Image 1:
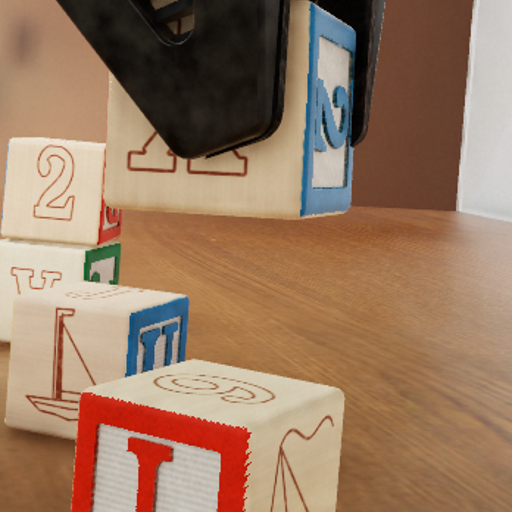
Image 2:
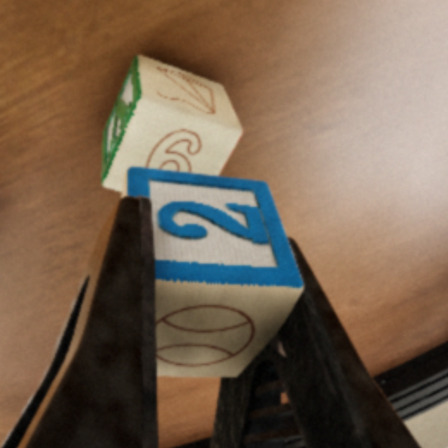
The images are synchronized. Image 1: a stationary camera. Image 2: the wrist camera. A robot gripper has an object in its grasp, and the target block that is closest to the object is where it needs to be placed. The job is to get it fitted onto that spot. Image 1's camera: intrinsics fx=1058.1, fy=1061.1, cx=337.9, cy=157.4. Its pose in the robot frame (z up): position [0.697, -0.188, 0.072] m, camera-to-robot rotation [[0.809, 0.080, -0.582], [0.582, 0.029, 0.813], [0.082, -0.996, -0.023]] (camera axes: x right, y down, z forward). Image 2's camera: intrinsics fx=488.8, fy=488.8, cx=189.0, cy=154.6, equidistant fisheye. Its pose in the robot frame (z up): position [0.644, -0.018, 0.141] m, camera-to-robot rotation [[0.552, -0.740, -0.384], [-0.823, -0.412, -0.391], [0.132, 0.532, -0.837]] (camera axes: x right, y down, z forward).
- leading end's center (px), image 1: [233, 211]
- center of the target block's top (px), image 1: [218, 387]
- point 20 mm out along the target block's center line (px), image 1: [228, 257]
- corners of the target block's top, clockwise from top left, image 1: [76, 387], [192, 356], [348, 387], [251, 427]
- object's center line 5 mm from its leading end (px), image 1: [235, 178]
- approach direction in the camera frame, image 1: [-0.08, 1.00, 0.02]
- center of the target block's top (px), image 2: [171, 160]
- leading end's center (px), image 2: [184, 225]
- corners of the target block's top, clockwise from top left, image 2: [139, 94], [246, 131], [198, 215], [99, 188]
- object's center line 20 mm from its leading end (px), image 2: [194, 294]
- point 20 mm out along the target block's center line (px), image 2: [180, 206]
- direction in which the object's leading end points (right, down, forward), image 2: [-0.10, -0.56, 0.82]
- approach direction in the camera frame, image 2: [-0.13, -0.53, 0.84]
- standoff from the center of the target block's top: 27.1 mm
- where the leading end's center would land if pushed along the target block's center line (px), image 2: [172, 159]
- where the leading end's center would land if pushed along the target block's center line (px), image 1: [219, 388]
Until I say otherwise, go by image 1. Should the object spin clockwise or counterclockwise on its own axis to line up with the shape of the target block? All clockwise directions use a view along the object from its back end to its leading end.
clockwise
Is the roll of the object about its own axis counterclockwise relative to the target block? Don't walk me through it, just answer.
yes
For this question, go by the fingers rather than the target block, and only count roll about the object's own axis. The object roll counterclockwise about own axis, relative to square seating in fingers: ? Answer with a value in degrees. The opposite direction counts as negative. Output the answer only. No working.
12
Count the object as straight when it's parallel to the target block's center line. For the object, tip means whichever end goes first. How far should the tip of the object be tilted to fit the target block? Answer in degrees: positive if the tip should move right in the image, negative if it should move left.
-2°
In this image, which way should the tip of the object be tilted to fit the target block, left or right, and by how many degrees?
Left, 2 degrees
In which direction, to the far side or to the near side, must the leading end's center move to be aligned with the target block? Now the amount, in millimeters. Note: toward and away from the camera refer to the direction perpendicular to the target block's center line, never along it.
0.3 mm to the far side
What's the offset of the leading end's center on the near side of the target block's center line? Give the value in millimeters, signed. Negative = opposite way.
0.3
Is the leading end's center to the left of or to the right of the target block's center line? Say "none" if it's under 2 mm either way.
none
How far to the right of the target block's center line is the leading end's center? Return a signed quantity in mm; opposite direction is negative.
0.3
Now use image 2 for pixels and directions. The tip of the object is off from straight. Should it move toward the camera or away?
away
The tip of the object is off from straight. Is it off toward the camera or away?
toward
